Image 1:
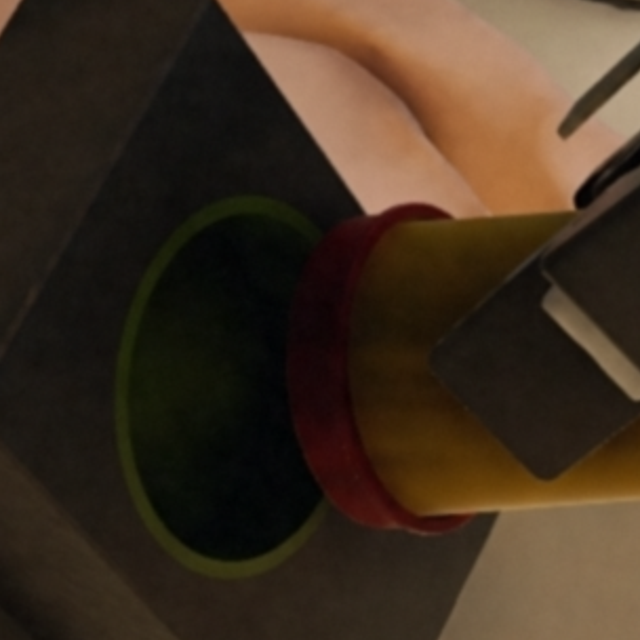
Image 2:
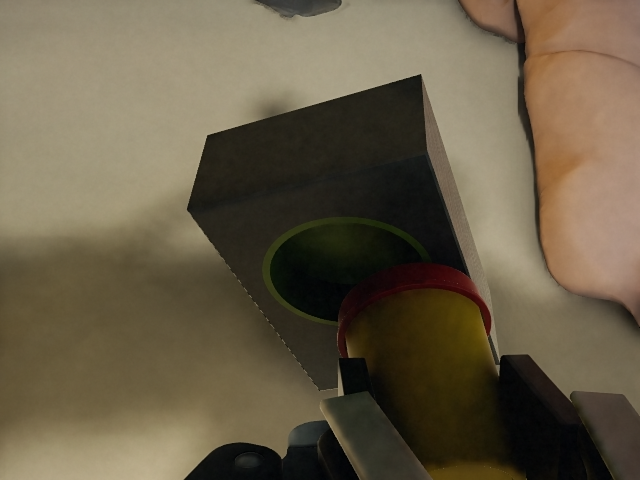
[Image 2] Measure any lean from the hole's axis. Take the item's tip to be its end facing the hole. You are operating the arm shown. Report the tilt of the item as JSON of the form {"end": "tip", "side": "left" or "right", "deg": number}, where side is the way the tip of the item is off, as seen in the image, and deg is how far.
{"end": "tip", "side": "left", "deg": 8}
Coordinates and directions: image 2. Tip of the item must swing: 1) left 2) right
2
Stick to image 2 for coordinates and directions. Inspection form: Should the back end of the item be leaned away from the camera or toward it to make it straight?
The back end should be leaned 4° away from the camera.
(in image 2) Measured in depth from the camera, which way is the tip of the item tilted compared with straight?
Away from the camera
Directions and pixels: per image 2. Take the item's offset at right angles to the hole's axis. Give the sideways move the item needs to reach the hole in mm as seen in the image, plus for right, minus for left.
-17.9 mm
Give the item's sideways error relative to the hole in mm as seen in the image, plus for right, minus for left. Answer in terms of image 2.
+17.9 mm
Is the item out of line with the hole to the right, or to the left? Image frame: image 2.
right
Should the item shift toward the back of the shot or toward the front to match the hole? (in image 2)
Toward the front
